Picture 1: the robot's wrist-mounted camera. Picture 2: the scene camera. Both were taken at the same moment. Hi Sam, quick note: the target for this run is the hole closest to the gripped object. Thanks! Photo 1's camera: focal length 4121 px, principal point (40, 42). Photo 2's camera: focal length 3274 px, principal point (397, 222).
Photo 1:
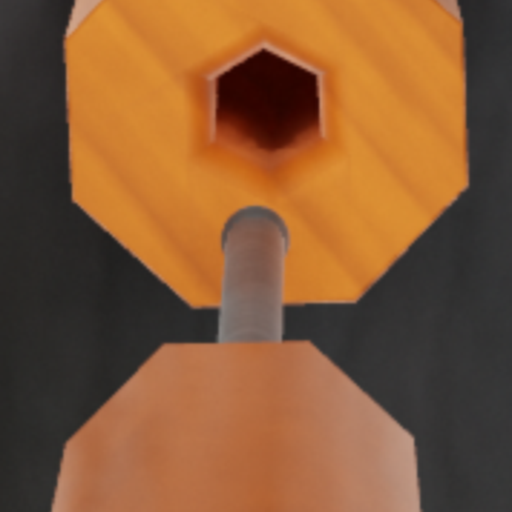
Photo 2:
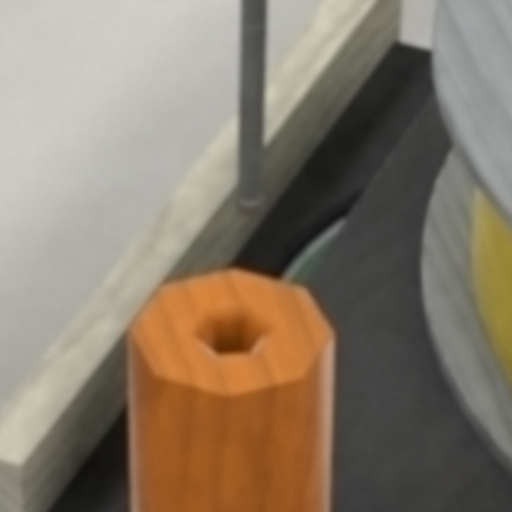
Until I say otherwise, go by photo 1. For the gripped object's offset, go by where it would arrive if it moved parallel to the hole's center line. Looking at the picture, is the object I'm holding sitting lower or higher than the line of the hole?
lower
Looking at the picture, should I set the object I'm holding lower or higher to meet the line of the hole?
higher
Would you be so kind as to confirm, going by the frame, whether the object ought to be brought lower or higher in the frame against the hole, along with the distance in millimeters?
Higher, 4 mm
